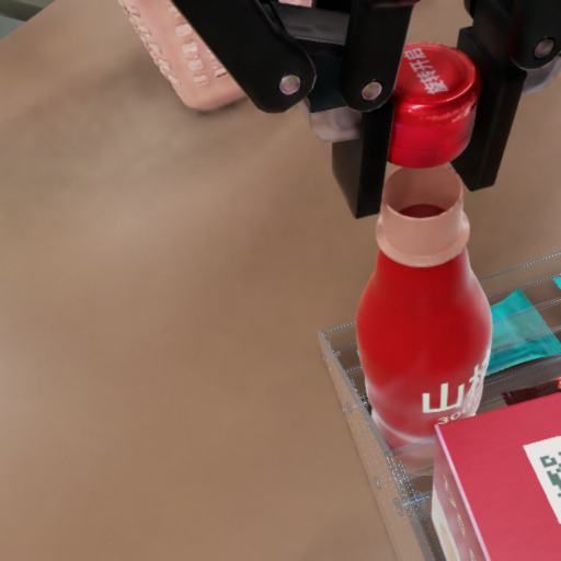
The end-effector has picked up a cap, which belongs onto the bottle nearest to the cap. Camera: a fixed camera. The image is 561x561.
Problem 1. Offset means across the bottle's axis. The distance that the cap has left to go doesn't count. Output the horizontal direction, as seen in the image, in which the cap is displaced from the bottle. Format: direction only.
left
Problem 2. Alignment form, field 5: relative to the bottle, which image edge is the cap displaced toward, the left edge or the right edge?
Left edge
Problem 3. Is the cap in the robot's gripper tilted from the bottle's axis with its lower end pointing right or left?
Left
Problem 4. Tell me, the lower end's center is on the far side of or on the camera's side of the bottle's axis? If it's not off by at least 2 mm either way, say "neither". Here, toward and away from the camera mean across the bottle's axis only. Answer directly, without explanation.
Far side
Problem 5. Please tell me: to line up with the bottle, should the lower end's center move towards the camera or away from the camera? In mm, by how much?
Towards, 4 mm
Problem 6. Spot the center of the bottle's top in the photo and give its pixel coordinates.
x=421, y=189
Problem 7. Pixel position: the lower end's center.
x=416, y=132
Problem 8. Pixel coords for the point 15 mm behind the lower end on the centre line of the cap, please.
x=422, y=85
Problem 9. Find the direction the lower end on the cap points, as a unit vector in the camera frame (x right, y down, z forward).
[0.08, 0.57, 0.82]
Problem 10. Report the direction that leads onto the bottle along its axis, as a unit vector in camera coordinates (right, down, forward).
[0.18, 0.58, 0.79]
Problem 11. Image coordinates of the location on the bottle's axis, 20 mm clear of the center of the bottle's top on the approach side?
x=421, y=135
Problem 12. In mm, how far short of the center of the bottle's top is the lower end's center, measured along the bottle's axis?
18 mm
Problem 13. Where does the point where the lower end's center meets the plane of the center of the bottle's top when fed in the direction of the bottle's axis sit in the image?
x=416, y=179
